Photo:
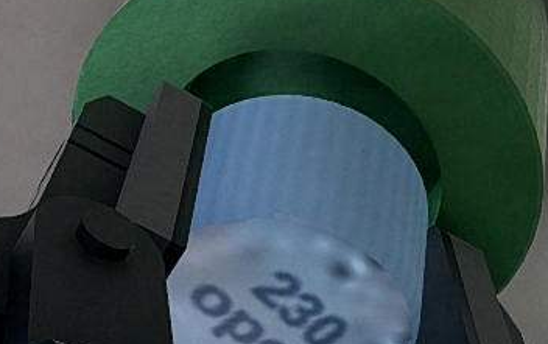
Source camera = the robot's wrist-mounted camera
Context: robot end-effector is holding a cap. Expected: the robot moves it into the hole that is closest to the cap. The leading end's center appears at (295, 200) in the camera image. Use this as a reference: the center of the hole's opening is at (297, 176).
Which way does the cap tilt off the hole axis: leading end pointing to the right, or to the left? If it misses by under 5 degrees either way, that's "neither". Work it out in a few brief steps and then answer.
Leading end at (295, 200)
20 mm back along its center line: (275, 311)
If it were straight, that would be at (257, 302)
The difference has a component of 20.1 px to the right
At about 8.81 px/mm, that's 20.1 / 8.81 = 2.3 mm
Its tail end leans asin(2.3 / 20) = 7° that way, so its leading end points to the left
=> left

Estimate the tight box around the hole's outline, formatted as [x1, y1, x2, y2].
[160, 48, 441, 289]

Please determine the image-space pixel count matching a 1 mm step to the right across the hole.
7.5

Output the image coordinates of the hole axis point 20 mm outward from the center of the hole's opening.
(260, 271)

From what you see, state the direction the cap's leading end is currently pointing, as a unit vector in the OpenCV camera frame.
[0.11, -0.54, 0.84]

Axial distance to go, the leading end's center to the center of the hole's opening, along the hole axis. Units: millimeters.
5.3 mm

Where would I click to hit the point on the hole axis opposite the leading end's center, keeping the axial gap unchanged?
(288, 199)

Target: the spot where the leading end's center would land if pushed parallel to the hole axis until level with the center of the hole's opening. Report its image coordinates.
(304, 177)
